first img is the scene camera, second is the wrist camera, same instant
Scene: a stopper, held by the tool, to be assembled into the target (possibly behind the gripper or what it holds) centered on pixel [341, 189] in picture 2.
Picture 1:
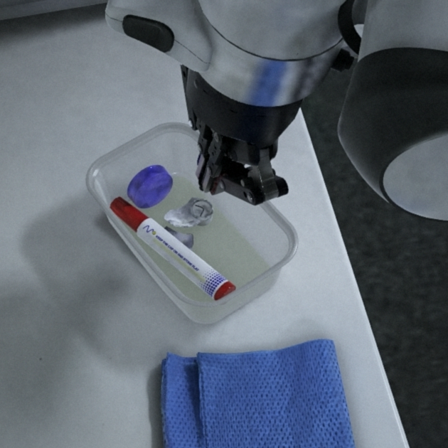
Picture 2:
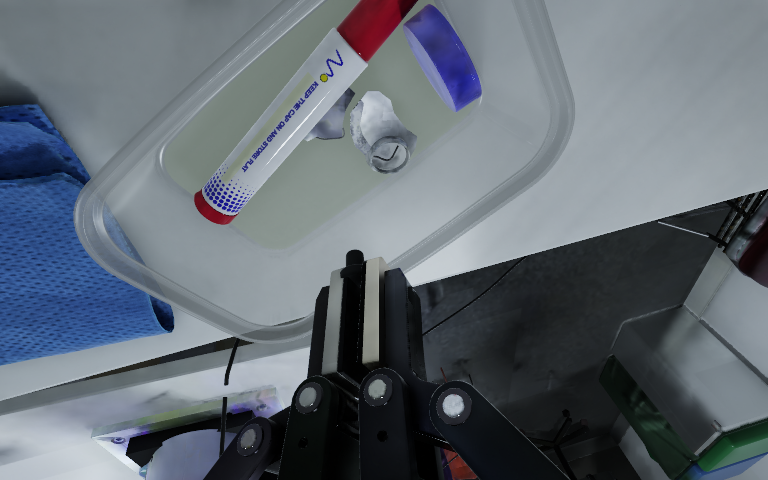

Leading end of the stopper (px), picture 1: (202, 188)
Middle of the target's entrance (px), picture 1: (188, 207)
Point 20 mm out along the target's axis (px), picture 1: (188, 192)
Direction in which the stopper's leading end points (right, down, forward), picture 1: [-0.18, 0.42, 0.89]
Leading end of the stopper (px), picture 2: (354, 253)
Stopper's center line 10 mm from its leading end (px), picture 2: (355, 278)
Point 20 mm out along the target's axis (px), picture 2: (349, 220)
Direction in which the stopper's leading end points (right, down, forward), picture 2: [-0.09, -0.78, 0.62]
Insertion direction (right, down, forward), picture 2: [-0.22, -0.62, 0.75]
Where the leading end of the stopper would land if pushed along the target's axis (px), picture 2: (344, 214)
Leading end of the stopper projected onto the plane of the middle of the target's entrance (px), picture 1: (203, 206)
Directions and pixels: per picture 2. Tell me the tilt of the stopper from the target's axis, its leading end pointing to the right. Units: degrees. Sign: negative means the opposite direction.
9
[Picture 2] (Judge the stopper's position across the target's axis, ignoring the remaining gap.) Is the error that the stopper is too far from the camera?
Yes
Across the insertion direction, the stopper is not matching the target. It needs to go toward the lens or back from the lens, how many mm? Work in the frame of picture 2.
Toward the lens, 11.5 mm.
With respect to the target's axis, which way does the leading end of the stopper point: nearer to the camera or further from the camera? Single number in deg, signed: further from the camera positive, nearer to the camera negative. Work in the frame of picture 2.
-11
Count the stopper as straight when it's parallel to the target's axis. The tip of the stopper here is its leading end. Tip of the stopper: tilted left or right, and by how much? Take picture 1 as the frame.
Left by 12°
